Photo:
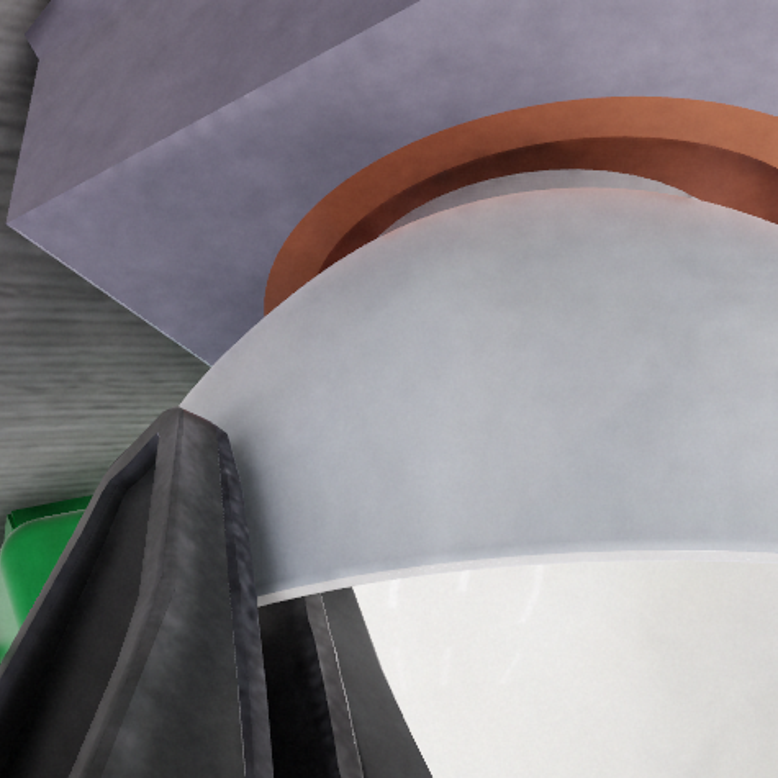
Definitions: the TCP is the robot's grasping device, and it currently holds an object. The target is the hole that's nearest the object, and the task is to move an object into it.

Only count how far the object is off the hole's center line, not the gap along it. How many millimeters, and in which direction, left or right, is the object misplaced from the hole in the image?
3.6 mm, left

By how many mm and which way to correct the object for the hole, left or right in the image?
3.6 mm right

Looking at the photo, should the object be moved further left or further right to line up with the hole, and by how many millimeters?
Further right, 3.6 mm

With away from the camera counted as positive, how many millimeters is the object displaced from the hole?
-7.7 mm
